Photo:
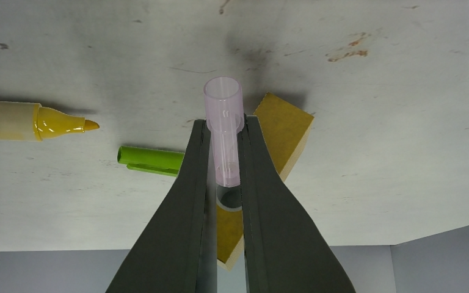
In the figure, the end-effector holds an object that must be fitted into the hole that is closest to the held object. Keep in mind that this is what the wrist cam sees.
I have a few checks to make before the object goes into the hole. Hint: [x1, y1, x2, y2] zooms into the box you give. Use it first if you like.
[140, 70, 310, 240]
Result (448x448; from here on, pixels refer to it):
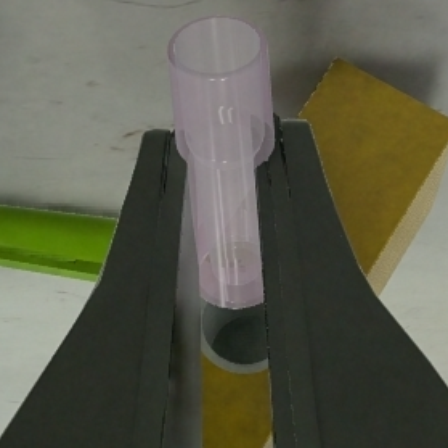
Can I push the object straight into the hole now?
Not yet. Tilt the object's tail end 24.7° down in the image, pivoting on its leading end. Then push it straight in.
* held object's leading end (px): [237, 272]
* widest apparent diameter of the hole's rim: 86 px
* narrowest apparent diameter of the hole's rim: 84 px
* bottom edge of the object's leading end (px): [235, 309]
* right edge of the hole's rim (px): [288, 321]
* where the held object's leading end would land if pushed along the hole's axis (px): [244, 321]
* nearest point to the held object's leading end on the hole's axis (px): [237, 272]
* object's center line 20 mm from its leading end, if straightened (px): [230, 227]
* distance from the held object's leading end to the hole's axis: 0.1 mm
